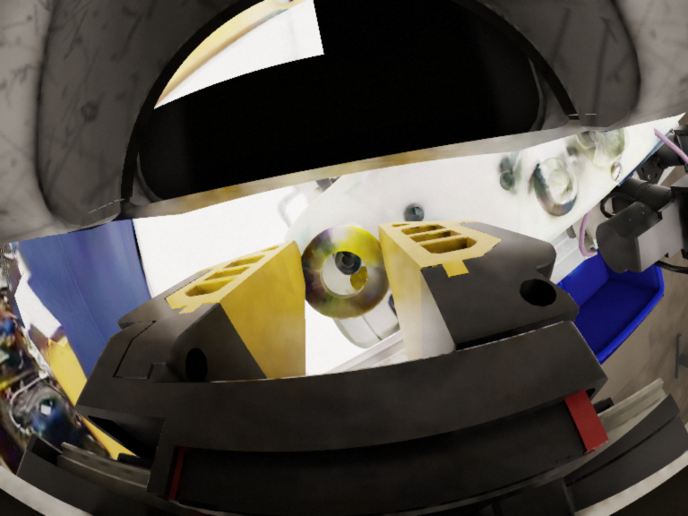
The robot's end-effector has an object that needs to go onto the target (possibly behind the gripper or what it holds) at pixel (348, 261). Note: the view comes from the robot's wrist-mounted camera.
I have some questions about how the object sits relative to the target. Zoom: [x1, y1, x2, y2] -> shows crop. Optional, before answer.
[250, 230, 410, 390]
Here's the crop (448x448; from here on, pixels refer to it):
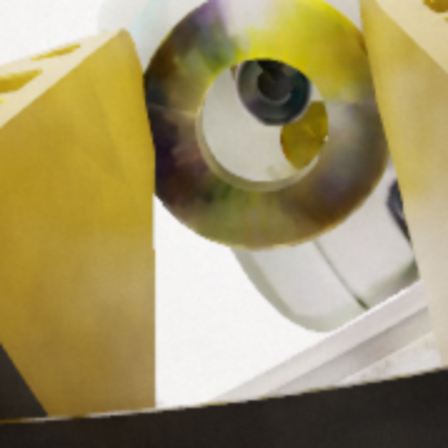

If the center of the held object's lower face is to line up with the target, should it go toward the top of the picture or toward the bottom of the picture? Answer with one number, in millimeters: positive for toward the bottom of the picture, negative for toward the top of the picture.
-4.0

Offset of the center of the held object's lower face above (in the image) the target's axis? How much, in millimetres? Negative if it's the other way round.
-4.0
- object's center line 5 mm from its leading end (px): [259, 125]
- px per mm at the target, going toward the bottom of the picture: 7.0
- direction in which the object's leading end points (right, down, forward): [0.05, -0.16, 0.99]
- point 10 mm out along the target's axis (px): [272, 98]
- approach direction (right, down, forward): [0.03, -0.14, 0.99]

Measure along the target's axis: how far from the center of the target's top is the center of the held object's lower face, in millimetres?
Hard to tell from nearly end-on: roughly 0 to 7 mm. A look from the side would settle it.
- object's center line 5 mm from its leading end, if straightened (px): [260, 124]
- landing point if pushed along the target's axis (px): [262, 115]
